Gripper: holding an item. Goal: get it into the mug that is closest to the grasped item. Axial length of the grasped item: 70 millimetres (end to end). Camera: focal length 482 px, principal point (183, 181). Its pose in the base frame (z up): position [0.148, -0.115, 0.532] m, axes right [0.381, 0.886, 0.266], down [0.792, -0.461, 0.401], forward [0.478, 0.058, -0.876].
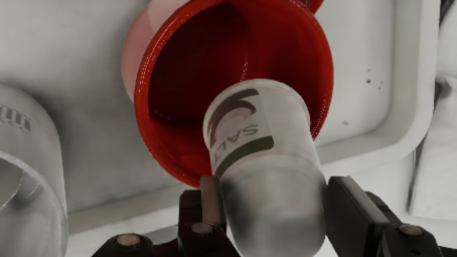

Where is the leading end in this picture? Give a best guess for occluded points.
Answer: (255, 126)
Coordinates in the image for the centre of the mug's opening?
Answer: (240, 98)
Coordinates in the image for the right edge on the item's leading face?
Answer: (308, 129)
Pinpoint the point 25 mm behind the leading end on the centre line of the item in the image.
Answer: (263, 160)
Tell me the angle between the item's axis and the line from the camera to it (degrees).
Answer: 32.8
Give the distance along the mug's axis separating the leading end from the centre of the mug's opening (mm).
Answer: 8
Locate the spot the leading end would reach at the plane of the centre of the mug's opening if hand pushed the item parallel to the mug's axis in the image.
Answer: (248, 121)
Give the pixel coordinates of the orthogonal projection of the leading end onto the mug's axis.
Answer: (247, 103)
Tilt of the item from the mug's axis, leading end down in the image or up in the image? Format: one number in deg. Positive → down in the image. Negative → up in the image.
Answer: -13.7
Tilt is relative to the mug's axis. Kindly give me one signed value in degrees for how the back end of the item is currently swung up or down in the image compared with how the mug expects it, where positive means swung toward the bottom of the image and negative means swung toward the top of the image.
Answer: +13.7°
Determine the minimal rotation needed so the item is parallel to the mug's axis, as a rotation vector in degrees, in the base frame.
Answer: [-19, -7, 0]
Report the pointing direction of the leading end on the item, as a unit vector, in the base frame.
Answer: [-0.12, 0.33, -0.94]
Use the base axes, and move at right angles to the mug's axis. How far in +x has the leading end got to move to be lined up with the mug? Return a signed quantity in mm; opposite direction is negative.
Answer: -11
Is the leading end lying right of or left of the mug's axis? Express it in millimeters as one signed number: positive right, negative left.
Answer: 5
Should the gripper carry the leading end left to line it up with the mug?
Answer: Yes
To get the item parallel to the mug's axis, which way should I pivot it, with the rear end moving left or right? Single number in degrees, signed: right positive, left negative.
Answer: 14.9
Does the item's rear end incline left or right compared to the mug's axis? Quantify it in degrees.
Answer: 14.9 degrees left
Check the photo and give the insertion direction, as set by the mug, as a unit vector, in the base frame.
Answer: [0.00, 0.00, -1.00]
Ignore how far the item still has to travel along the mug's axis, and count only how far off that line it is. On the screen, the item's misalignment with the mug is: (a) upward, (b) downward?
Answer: (b) downward
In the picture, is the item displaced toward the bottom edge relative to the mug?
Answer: Yes
